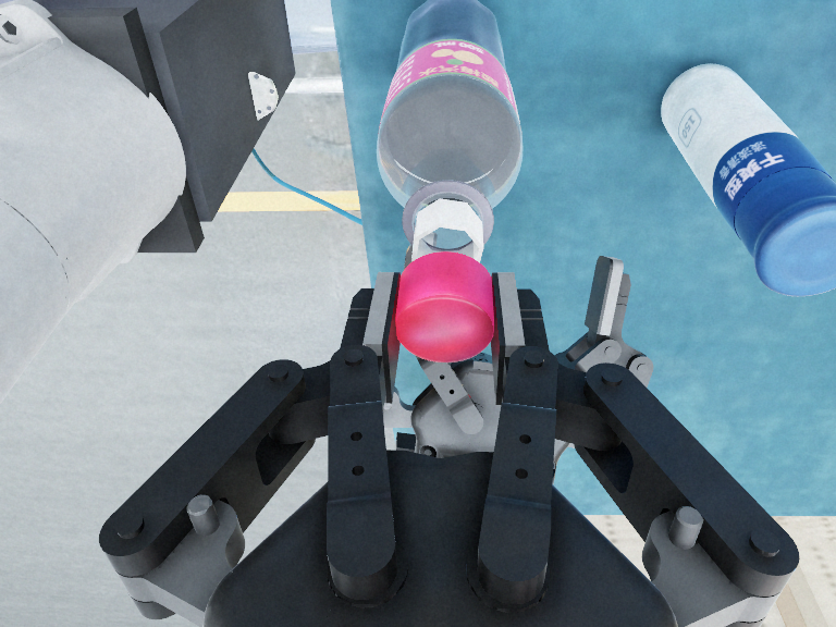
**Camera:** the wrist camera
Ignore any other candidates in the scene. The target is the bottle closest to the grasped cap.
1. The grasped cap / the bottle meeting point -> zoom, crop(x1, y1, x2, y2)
crop(360, 180, 540, 360)
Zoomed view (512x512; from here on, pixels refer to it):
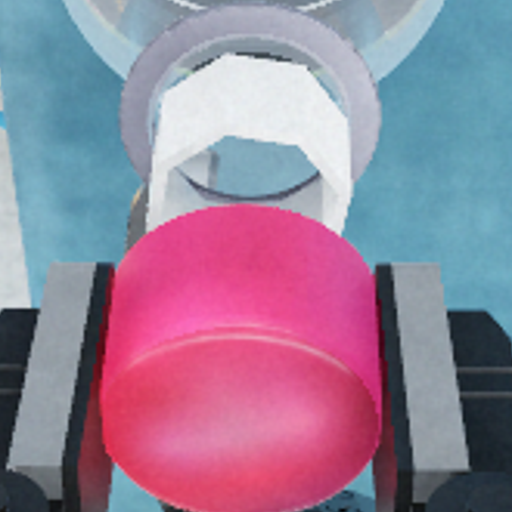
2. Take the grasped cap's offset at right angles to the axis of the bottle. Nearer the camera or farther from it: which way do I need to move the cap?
Nearer the camera.
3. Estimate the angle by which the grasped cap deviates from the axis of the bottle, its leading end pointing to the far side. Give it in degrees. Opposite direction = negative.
-5
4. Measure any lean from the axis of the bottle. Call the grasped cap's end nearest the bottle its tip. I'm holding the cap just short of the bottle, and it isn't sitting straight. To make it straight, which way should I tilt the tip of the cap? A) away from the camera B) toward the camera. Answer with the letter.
A
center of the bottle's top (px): (247, 211)
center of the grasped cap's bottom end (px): (244, 308)
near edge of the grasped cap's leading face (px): (246, 204)
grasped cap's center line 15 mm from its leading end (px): (240, 404)
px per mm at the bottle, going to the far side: 7.0
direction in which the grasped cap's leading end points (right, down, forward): [0.06, -0.70, 0.71]
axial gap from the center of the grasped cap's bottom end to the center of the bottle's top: 16 mm
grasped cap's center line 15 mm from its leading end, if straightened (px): (242, 395)
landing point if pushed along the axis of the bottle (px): (245, 227)
